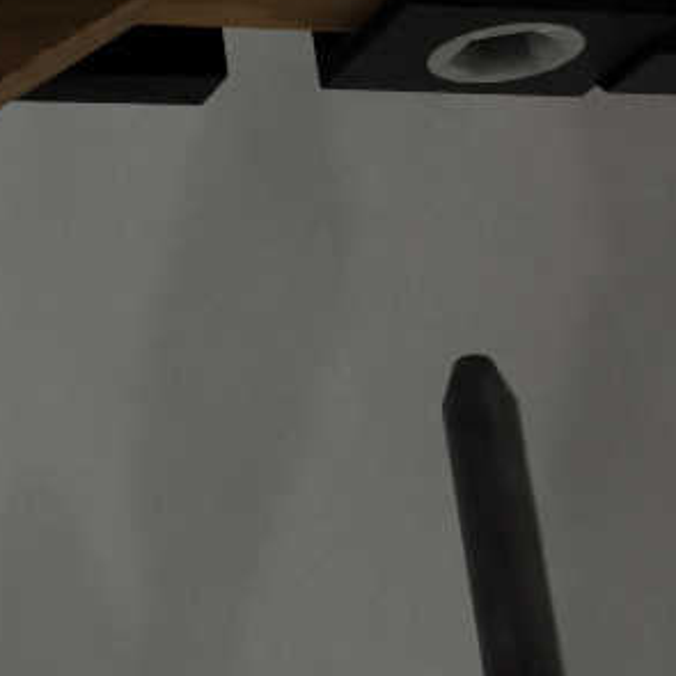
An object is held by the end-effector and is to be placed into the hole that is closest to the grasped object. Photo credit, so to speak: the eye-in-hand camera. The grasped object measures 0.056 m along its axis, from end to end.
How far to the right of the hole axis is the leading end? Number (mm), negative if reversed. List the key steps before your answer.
Leading end at (472,357), hole at (505,53)
Gap along the axis ≈ 26.0 mm
Pushed straight in, it lands at (421,71)
Its miss has a component of 86.1 px left
Scale that way ≈ 11.26 px/mm
Offset = 86.1 / 11.26 = 7.6 mm
=> -7.6
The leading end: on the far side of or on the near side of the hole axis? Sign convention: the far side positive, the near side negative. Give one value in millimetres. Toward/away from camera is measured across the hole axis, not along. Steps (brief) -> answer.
Leading end at (472,357), hole at (505,53)
Gap along the axis ≈ 26.0 mm
Pushed straight in, it lands at (421,71)
Its miss has a component of 4.9 px to the far side
Scale that way ≈ 3.91 px/mm
Offset = 4.9 / 3.91 = 1.3 mm
=> 1.3
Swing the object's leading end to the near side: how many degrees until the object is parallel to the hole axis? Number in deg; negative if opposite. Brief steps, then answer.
If it were straight, the object would be seen about 77° from end-on
It's seen about 76° from end-on
Its tail end leans 77 - 76 = 1° to the near side, so its leading end points to the far side
=> 1
